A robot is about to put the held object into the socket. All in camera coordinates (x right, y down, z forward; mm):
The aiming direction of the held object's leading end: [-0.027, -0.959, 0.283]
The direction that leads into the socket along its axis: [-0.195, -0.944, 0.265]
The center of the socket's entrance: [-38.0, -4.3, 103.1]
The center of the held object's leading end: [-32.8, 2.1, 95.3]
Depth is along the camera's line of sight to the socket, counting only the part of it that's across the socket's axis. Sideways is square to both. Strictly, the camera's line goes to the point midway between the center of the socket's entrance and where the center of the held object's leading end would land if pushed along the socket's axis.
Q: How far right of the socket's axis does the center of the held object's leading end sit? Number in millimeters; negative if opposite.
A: 2
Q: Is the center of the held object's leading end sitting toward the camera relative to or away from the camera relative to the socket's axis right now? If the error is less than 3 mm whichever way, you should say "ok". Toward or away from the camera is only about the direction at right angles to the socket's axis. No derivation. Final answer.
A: Toward
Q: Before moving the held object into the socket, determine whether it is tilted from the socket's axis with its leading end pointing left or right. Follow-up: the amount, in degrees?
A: Right, 9.5°
